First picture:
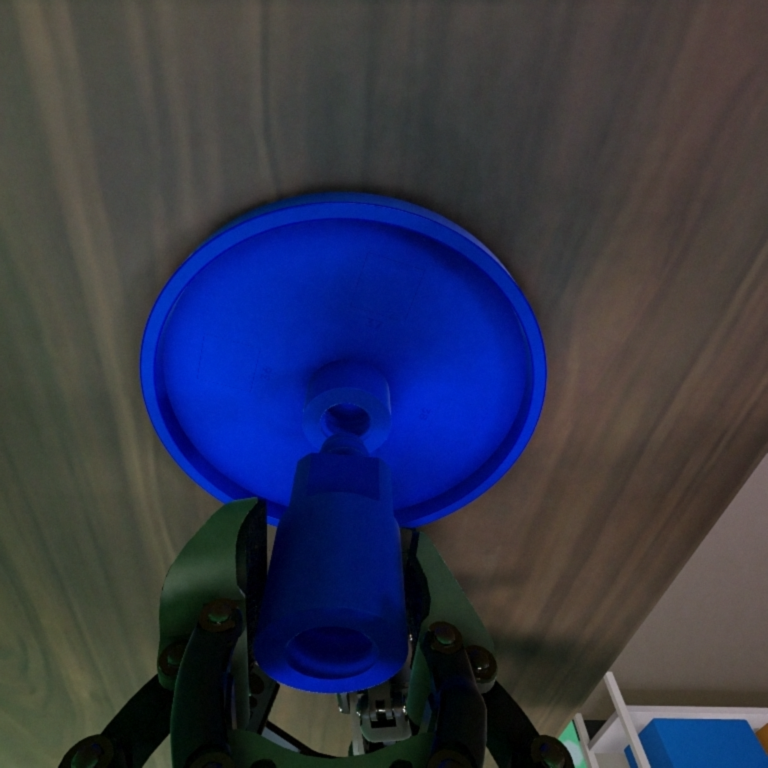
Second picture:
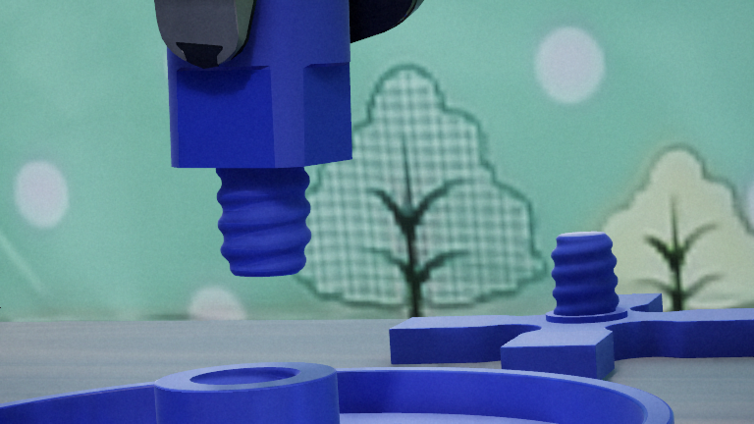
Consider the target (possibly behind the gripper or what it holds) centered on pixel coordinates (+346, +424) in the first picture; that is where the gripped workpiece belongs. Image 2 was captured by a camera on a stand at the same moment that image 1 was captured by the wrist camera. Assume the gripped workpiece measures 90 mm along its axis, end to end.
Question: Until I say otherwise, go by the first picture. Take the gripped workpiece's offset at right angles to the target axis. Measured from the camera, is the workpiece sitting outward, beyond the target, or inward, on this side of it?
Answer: Inward
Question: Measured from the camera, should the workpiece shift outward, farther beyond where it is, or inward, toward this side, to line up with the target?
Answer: Outward
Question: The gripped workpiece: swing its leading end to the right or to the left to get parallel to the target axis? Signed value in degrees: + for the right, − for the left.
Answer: 0
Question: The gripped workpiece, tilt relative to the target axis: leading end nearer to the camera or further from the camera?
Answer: further
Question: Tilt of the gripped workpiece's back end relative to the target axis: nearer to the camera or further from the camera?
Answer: nearer
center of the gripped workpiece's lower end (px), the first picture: [344, 446]
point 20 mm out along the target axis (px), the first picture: [345, 452]
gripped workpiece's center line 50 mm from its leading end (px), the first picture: [338, 537]
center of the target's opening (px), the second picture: [244, 375]
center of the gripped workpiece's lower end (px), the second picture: [267, 273]
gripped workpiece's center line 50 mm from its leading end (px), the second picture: [260, 61]
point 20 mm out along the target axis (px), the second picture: [238, 292]
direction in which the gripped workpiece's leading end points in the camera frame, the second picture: [0.03, 1.00, 0.08]
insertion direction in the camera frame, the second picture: [0.06, 1.00, 0.08]
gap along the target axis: 24.3 mm
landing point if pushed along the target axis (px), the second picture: [274, 375]
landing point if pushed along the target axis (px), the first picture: [346, 412]
